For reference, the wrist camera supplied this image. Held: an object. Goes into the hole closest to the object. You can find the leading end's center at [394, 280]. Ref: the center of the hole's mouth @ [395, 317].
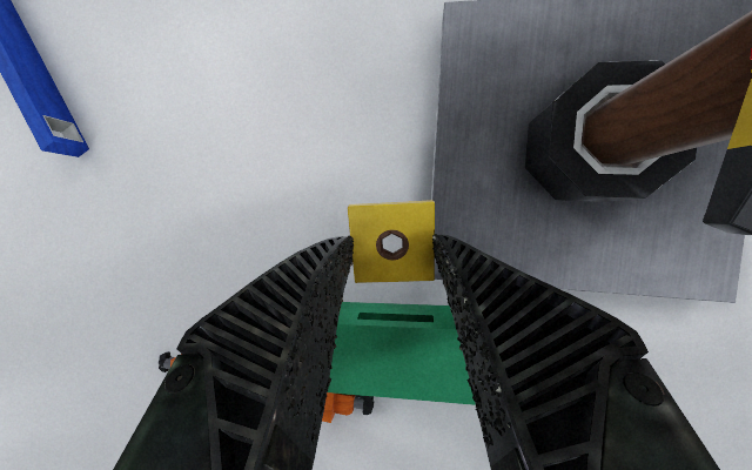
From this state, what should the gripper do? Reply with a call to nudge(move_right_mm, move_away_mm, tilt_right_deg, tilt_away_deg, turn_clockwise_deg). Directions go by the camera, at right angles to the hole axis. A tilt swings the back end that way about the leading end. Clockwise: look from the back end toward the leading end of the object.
nudge(-0.2, 0.2, 0, -3, 5)
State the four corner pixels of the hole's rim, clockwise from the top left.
[359, 312], [433, 315], [433, 322], [357, 319]
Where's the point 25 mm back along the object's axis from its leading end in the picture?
[390, 212]
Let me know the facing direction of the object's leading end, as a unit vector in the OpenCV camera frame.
[0.06, 0.94, 0.33]
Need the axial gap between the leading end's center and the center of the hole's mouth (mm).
16.6 mm
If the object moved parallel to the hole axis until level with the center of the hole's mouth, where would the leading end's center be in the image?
[395, 317]
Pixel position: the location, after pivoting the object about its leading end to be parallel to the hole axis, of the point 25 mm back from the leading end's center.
[391, 213]
